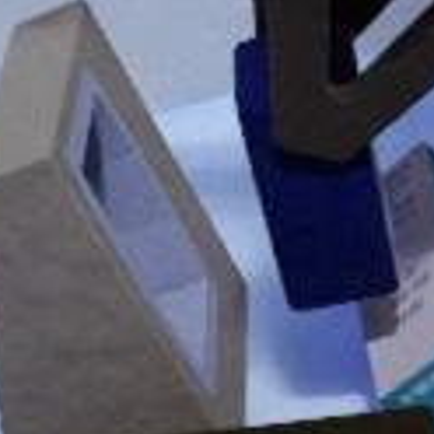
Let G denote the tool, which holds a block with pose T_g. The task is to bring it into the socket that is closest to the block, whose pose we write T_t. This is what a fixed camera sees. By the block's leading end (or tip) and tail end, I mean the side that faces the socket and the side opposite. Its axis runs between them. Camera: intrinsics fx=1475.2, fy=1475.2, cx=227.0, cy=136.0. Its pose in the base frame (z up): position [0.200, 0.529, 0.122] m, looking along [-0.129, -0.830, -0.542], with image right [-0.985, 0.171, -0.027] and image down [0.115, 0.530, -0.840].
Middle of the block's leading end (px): (260, 179)
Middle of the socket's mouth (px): (149, 231)
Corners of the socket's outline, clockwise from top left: (96, 85), (207, 275), (202, 378), (79, 177)
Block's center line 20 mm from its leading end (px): (358, 160)
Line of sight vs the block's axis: 85 degrees
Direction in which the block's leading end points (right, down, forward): [-0.97, 0.19, 0.11]
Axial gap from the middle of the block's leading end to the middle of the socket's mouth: 26 mm
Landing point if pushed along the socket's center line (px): (145, 223)

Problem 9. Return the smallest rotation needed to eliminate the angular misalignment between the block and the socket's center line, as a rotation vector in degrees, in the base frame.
[2, 12, -1]

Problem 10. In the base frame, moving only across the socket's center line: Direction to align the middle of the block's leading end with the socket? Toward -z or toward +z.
-z

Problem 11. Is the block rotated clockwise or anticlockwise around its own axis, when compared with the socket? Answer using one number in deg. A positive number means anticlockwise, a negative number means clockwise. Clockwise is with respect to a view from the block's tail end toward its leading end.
+2

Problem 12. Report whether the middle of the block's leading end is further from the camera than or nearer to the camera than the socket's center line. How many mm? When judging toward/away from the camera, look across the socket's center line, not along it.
Unclear from this view: probably between 6 mm nearer and 5 mm further. A closer look or another angle would help.

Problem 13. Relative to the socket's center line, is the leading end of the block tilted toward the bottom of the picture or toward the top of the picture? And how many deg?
Up, 10 degrees

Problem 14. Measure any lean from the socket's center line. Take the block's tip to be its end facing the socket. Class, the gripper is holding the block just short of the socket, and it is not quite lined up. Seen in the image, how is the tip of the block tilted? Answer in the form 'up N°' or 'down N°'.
up 10°

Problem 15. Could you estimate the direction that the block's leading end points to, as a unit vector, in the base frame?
[0.97, -0.15, -0.20]

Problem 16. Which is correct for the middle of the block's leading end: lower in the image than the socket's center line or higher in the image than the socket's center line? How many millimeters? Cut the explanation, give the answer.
Higher, 2 mm

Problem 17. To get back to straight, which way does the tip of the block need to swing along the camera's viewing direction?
Away from the camera

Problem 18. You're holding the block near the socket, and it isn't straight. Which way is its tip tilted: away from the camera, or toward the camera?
toward

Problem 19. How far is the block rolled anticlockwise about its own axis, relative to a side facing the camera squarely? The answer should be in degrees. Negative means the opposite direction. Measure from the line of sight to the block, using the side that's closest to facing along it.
+35

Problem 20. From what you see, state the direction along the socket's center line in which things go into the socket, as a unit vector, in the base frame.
[0.90, -0.16, -0.40]
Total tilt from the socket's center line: 12 degrees
